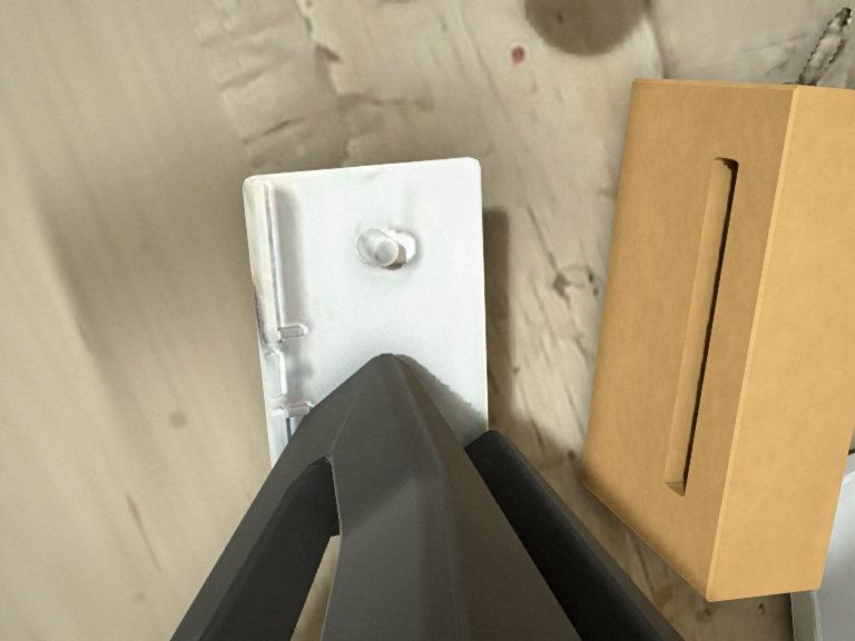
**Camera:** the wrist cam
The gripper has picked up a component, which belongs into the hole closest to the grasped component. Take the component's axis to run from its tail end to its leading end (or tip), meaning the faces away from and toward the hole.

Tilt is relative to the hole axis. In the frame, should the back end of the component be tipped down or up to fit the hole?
up

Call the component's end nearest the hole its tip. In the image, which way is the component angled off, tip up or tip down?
Tip up

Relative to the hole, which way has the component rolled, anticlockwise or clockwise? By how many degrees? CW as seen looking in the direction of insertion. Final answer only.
1° anticlockwise

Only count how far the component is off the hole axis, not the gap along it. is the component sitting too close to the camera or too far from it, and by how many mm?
too close to the camera, 4 mm

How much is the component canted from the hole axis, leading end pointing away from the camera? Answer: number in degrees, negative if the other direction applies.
1
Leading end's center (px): [483, 338]
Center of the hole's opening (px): [698, 332]
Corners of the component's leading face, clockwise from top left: [475, 162], [482, 163], [491, 498], [485, 492]
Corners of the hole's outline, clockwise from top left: [713, 155], [739, 160], [684, 499], [662, 482]
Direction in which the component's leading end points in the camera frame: [0.93, -0.14, 0.33]
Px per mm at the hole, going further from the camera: 4.4
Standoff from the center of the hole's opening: 33 mm
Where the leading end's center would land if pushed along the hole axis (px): [717, 335]
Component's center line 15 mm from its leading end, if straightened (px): [363, 339]
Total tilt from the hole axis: 8°
